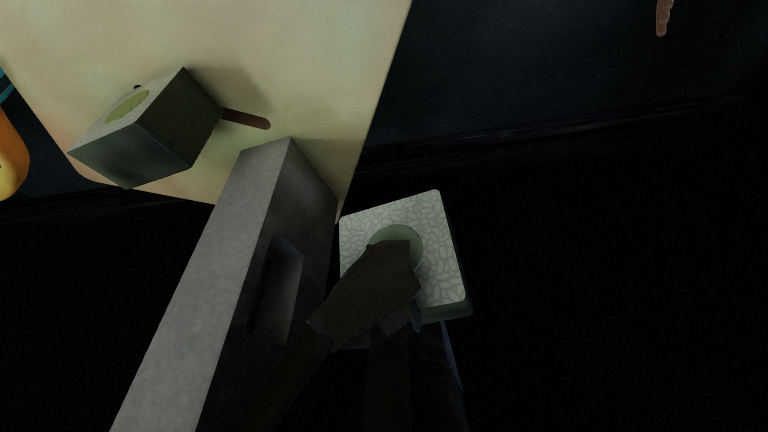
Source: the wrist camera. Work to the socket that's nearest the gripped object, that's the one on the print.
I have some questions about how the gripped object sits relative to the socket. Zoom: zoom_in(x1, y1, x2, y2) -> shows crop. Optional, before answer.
zoom_in(220, 92, 560, 432)
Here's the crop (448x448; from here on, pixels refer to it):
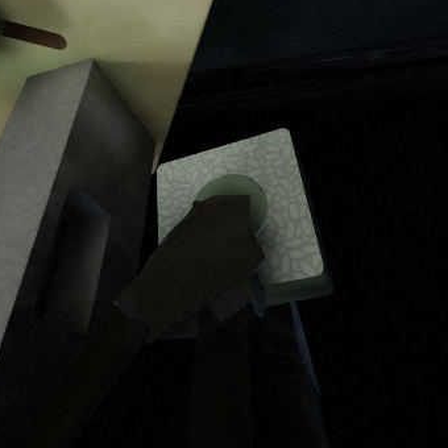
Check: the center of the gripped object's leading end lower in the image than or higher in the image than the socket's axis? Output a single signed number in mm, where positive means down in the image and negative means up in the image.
-0.3
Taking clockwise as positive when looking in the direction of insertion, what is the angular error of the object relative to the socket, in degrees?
-7°
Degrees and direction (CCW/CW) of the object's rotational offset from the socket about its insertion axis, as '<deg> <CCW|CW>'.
7 CCW
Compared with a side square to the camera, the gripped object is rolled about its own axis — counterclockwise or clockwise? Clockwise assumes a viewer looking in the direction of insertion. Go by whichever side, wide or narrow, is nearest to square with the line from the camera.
clockwise
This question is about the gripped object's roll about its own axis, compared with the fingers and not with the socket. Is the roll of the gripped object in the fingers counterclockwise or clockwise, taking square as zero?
counterclockwise
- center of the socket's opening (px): (78, 256)
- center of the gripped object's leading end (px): (175, 241)
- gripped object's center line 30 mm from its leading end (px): (283, 215)
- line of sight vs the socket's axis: 53°
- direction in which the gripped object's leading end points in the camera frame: [-0.93, 0.27, 0.24]
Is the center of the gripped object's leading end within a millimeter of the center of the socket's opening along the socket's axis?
no
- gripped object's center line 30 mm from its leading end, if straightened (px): (285, 226)
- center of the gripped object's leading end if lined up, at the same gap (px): (176, 242)
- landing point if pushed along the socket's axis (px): (77, 255)
